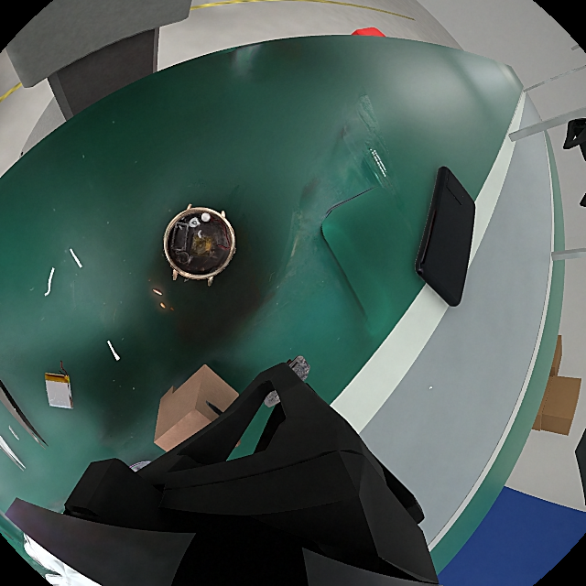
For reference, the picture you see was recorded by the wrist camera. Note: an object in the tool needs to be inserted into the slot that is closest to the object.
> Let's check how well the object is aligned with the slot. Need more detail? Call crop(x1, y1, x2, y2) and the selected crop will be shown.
crop(170, 350, 340, 520)
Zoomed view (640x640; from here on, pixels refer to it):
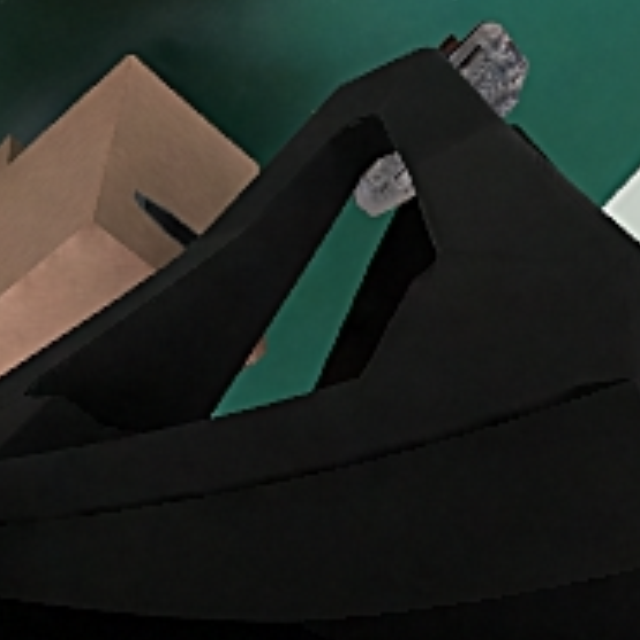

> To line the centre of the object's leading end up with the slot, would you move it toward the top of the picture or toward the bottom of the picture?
up

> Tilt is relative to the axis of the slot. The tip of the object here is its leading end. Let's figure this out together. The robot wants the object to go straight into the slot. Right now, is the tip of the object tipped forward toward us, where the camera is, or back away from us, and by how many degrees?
Forward toward us, 11 degrees.

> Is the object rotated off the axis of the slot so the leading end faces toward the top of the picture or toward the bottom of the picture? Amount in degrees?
7° down

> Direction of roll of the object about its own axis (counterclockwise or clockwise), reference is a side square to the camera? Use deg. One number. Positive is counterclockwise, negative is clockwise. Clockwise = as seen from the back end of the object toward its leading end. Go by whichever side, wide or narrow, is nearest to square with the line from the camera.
+30

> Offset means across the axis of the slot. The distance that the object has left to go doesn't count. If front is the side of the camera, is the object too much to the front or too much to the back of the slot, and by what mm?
Too much to the back, 10 mm.
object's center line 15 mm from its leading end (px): (442, 119)
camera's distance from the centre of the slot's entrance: 12.1 cm
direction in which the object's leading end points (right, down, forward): [-0.67, 0.70, -0.25]
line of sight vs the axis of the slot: 63°
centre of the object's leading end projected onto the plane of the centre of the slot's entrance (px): (269, 279)
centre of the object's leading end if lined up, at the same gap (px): (285, 162)
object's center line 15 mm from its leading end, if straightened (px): (451, 131)
